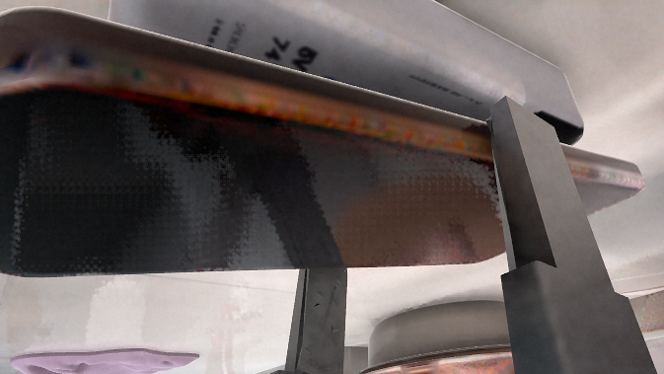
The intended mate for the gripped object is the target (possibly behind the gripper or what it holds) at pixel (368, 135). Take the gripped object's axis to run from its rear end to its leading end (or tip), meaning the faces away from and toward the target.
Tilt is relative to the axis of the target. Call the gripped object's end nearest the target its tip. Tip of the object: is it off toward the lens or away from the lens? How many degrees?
Toward the lens, 5°

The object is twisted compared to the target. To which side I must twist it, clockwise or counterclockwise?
Counterclockwise

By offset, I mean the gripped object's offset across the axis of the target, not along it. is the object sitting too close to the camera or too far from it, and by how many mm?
too close to the camera, 7.6 mm

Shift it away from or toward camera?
Away

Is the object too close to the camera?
Yes.

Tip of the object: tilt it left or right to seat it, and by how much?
Right by 6°

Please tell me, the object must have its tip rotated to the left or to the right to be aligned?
To the right.

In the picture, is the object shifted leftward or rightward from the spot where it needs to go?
It's shifted rightward.

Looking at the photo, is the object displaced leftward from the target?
No

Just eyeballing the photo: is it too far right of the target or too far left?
It's too far right.
